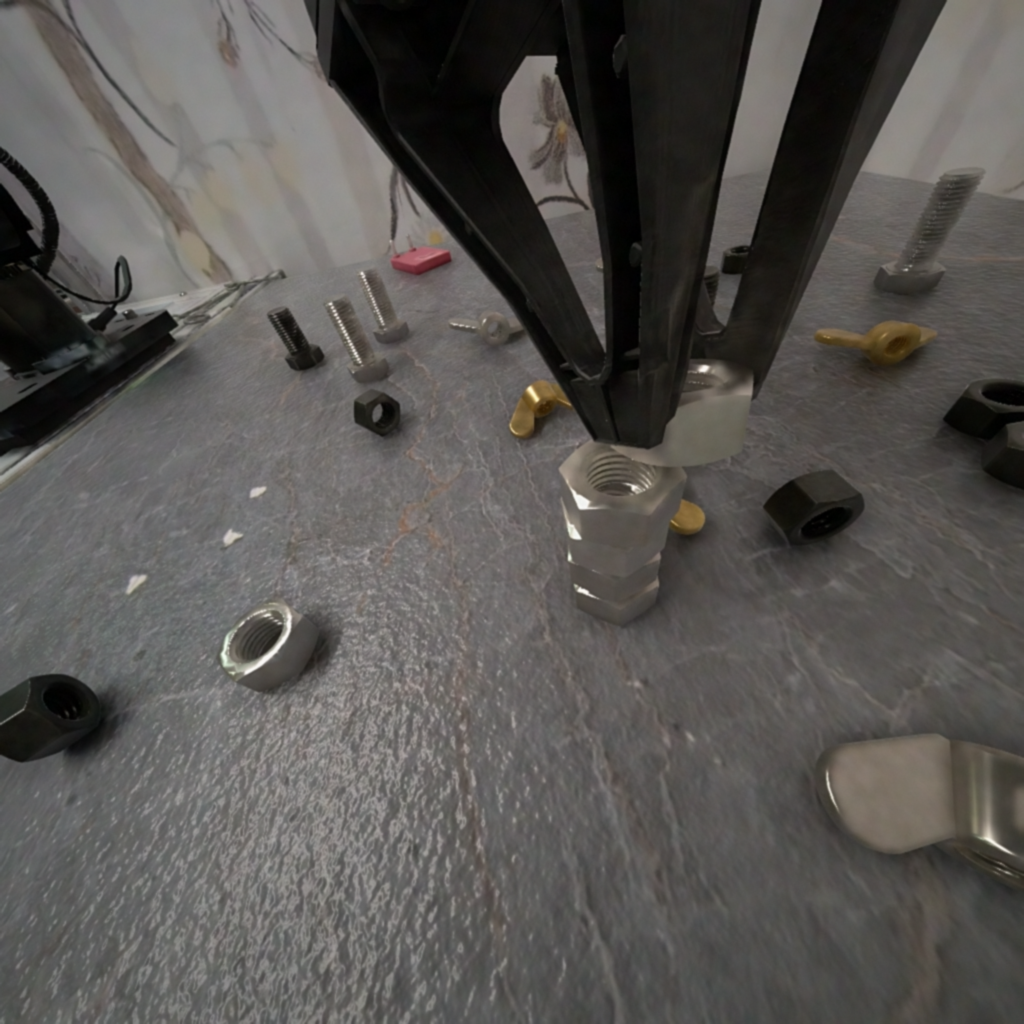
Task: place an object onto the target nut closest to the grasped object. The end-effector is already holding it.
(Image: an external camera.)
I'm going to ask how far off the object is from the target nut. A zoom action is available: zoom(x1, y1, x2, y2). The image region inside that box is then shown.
zoom(480, 280, 870, 670)
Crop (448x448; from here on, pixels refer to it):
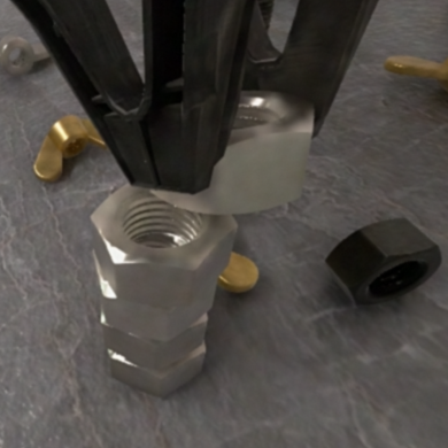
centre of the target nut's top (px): [160, 214]
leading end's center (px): [224, 183]
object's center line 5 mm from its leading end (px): [226, 157]
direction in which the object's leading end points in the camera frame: [0.18, 0.81, 0.56]
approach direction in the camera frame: [0.18, 0.66, 0.73]
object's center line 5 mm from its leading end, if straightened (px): [228, 160]
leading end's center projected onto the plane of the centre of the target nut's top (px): [221, 199]

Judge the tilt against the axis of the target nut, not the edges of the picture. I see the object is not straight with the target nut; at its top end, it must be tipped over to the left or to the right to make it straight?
It must be tipped to the right.

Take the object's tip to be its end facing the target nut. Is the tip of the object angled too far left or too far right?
Too far right

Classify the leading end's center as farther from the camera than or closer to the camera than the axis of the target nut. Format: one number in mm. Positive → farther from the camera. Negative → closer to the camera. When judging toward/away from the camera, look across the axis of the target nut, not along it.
5

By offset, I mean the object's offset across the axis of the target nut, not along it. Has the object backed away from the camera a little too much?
Yes

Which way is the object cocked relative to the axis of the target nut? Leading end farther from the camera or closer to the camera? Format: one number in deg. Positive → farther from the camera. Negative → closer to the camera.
-12.4

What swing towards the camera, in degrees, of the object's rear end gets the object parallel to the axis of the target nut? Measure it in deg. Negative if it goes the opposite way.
12.4

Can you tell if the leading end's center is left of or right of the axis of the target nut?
right
